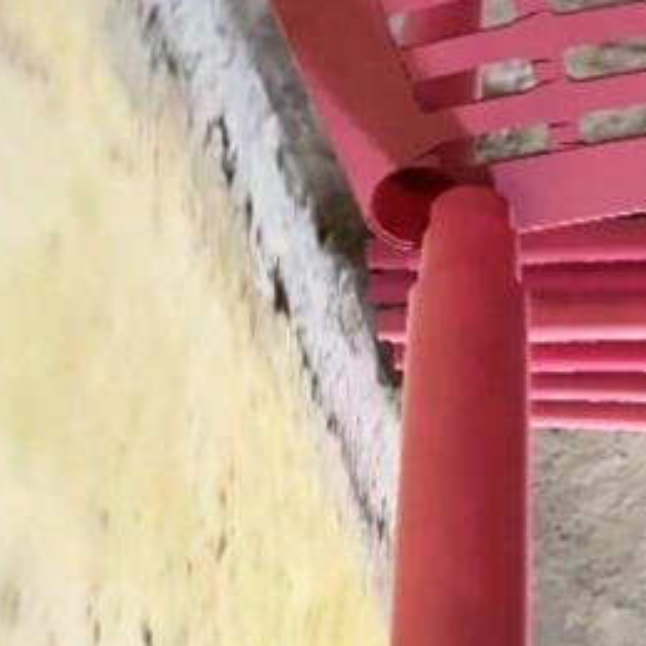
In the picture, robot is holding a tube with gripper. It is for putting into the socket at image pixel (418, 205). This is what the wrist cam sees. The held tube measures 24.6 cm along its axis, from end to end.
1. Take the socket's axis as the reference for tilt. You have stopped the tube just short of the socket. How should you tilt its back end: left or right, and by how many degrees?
Left, 1.6°
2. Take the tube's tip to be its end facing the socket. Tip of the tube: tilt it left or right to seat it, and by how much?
Right by 1.6°
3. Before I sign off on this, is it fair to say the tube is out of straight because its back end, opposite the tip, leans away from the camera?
Yes
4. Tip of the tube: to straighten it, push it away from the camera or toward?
Away
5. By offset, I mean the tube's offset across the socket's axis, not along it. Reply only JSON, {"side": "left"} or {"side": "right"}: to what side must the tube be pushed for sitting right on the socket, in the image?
{"side": "left"}
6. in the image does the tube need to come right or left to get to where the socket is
left
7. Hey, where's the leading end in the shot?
(472, 212)
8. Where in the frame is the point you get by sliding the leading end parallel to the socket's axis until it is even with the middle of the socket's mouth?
(472, 205)
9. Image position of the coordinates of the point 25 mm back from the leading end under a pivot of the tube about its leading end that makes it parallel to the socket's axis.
(468, 281)
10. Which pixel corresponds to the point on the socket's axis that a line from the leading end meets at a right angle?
(417, 212)
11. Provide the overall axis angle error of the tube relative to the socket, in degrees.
14.5°
